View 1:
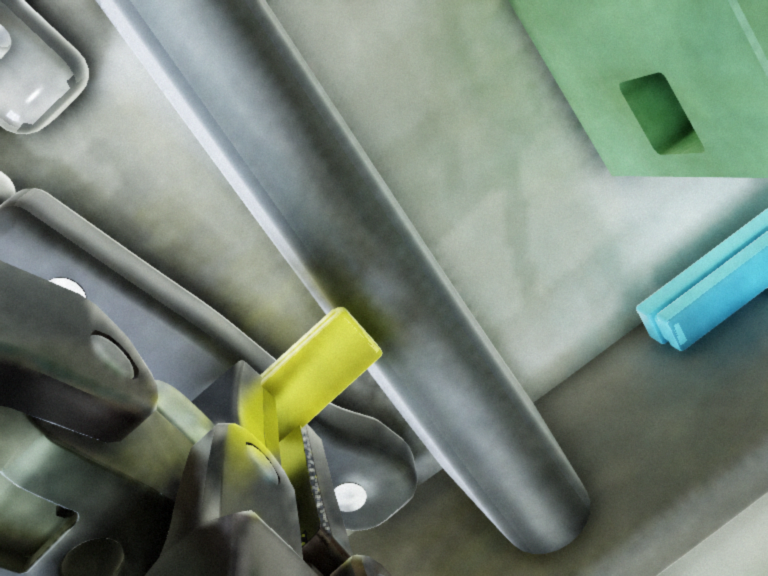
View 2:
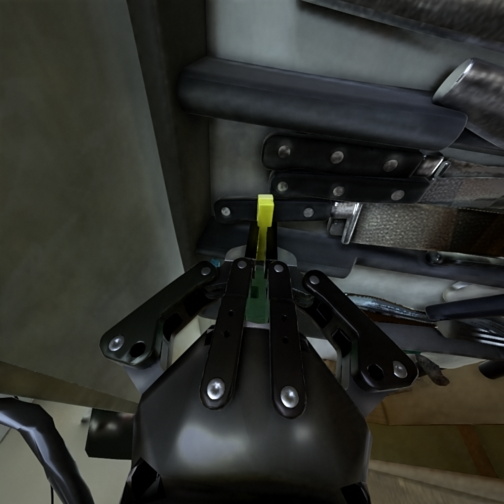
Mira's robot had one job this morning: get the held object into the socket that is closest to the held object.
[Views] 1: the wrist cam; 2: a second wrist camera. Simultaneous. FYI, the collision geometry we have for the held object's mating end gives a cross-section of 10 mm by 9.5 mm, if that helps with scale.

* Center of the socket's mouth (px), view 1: [659, 116]
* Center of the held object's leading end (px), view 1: [361, 326]
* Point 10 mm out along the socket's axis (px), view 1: [609, 151]
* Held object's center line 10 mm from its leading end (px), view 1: [315, 368]
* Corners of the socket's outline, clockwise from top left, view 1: [616, 83], [662, 71], [707, 152], [657, 155]
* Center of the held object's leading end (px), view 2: [261, 256]
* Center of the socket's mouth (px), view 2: [252, 291]
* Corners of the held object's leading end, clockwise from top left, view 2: [255, 251], [266, 251], [267, 260], [256, 260]
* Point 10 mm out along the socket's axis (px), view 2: [253, 286]
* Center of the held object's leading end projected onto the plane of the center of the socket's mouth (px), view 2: [252, 292]
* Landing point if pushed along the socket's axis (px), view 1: [660, 116]
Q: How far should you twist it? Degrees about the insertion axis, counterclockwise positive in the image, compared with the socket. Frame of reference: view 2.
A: -4
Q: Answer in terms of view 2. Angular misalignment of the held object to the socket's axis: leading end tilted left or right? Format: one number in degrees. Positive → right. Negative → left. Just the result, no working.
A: 6
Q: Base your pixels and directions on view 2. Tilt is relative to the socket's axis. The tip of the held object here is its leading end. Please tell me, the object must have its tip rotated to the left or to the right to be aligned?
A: To the left.
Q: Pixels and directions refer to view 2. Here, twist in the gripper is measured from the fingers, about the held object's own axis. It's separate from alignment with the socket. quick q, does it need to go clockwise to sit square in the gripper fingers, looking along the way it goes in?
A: yes
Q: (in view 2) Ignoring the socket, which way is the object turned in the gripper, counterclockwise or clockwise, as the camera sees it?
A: It's turned counterclockwise in the gripper.
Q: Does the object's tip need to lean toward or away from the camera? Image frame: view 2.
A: It needs to lean toward the camera.
